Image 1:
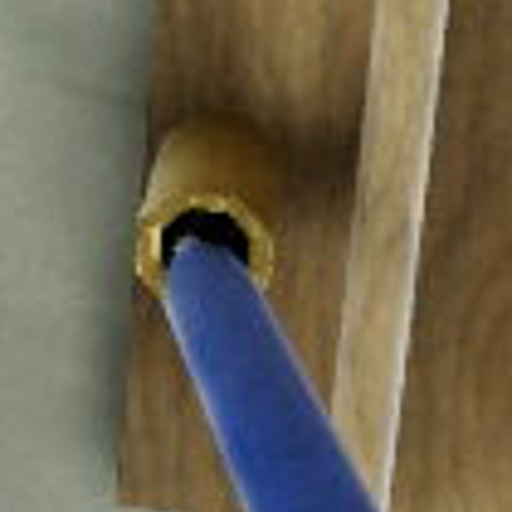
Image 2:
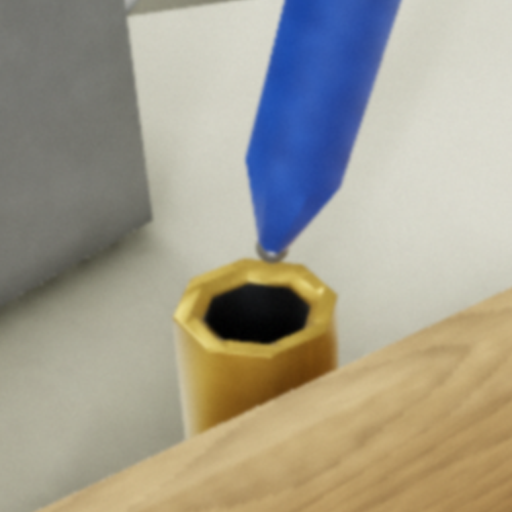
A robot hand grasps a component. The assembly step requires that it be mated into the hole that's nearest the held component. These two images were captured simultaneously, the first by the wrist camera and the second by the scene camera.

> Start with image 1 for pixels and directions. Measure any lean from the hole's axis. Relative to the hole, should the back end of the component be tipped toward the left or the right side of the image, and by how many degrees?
Toward the left side, 14 degrees

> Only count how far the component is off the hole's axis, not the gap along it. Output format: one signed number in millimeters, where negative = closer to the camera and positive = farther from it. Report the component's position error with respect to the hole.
-2.8

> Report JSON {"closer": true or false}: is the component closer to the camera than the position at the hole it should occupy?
{"closer": true}

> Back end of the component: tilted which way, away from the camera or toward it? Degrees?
Toward the camera, 8°

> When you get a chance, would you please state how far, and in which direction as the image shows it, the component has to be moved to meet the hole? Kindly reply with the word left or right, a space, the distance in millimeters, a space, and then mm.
right 2.3 mm

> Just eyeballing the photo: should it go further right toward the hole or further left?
It should go further right.

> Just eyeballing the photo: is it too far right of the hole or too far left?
It's too far left.
